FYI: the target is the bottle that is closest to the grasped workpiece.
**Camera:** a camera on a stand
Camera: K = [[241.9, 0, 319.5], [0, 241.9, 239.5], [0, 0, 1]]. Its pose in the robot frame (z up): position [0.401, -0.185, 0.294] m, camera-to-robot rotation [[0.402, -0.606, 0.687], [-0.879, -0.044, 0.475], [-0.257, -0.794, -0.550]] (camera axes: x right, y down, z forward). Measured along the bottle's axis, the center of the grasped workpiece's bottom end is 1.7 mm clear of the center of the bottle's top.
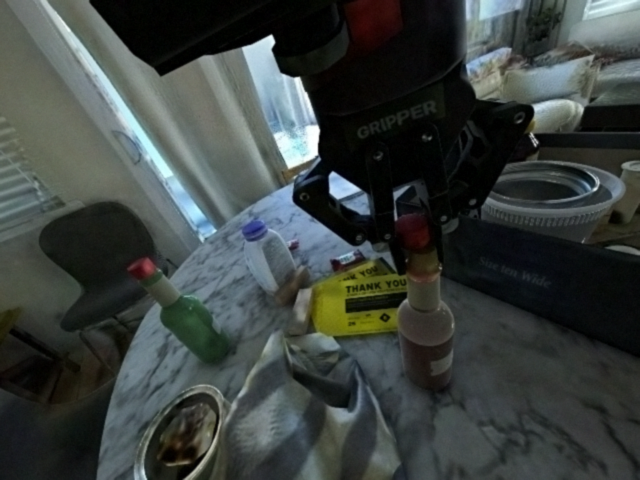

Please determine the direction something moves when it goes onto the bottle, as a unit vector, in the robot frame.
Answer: [0.00, 0.00, -1.00]
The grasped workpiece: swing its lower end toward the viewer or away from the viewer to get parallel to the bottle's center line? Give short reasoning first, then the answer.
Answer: If it were straight, the grasped workpiece would be seen about 53° from end-on
It's seen about 49° from end-on
Its rear end leans 53 - 49 = 4° toward the viewer, so its lower end points away from the viewer
Final answer: toward
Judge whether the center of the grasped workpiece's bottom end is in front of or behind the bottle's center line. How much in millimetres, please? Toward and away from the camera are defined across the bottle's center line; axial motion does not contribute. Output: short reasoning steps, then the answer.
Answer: Lower end at [412, 238], bottle at [421, 246]
Gap along the axis ≈ 1.7 mm
Pushed straight on, it lands at [412, 240]
Its miss has a component of 5.8 px away from the viewer
Scale that way ≈ 0.84 px/mm
Offset = 5.8 / 0.84 = 6.9 mm
Final answer: behind, 6.9 mm
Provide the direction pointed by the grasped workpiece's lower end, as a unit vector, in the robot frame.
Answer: [0.08, -0.09, -0.99]
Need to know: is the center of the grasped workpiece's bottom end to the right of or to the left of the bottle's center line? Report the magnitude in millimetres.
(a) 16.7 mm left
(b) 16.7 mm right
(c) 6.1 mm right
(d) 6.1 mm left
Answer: d
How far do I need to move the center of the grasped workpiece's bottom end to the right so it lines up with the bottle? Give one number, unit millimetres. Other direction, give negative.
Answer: 6.1
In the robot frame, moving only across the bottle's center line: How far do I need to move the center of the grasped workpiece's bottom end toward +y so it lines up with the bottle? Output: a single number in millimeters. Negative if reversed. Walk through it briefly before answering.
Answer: Move to the right ≈ 6.1 mm, along [0.14, -0.99, 0.00]
Move away from the viewer ≈ -6.9 mm, along [0.99, 0.14, 0.00]
y: 6.1 × -0.99 + -6.9 × 0.14 = -7.0 mm
Final answer: -7.0
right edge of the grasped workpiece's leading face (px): [429, 236]
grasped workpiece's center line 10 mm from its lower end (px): [410, 228]
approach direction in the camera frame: [0.26, 0.79, 0.55]
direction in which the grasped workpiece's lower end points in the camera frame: [0.37, 0.74, 0.56]
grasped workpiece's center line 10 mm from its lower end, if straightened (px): [411, 227]
